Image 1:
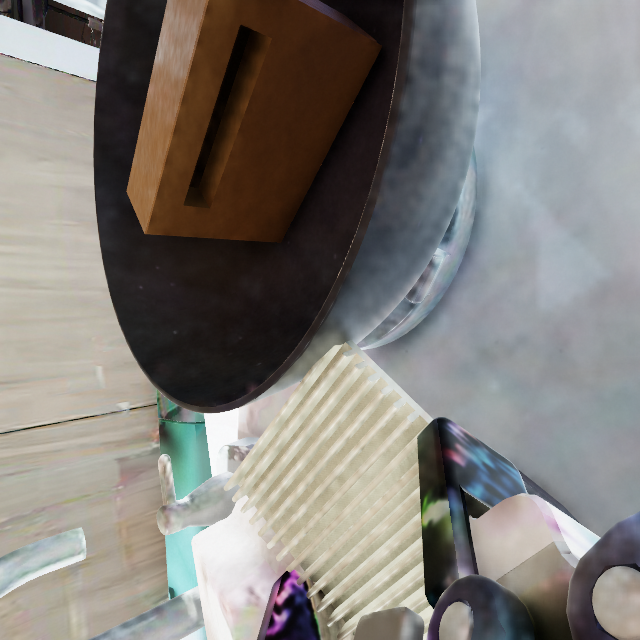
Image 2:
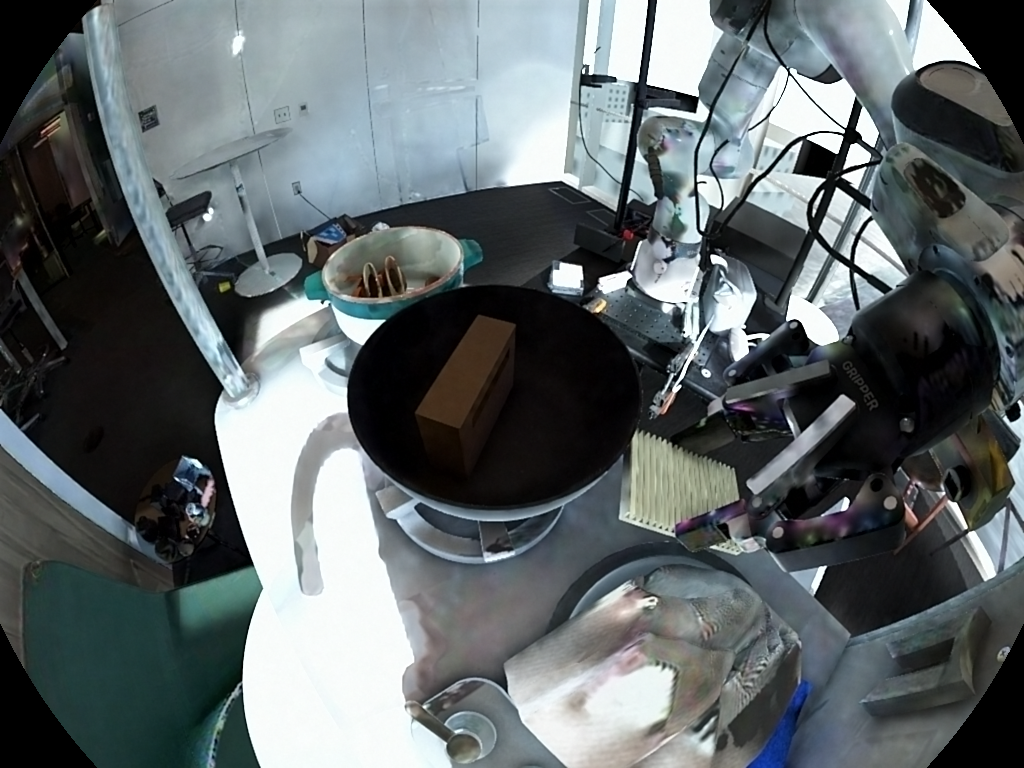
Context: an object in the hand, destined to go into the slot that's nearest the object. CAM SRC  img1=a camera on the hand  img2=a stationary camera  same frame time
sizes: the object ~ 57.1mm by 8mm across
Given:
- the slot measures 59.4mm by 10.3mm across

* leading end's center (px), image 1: (279, 418)
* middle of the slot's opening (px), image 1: (222, 130)
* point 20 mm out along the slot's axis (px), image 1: (247, 166)
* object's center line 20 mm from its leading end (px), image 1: (332, 478)
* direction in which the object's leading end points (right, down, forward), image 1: [-0.67, -0.66, 0.34]
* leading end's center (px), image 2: (626, 468)
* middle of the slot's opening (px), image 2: (492, 385)
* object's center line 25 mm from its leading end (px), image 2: (665, 483)
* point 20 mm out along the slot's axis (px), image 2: (523, 395)
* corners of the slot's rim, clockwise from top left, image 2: (509, 347), (509, 358), (472, 429), (471, 418)
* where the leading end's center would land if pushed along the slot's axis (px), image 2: (469, 419)
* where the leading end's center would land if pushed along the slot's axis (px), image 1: (175, 210)
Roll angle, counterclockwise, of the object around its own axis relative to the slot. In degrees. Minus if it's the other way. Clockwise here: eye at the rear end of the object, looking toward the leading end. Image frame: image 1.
-10
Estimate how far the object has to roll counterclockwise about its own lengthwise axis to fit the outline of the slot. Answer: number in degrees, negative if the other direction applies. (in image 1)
10
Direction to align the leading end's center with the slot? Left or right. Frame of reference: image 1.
right
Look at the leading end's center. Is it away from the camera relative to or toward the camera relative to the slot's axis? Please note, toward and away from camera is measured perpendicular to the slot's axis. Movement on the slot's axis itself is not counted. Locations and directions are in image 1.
away
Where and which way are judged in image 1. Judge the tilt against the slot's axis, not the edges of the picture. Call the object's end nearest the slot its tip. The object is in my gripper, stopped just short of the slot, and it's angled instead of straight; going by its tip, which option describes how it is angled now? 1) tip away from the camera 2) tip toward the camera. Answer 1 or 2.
2
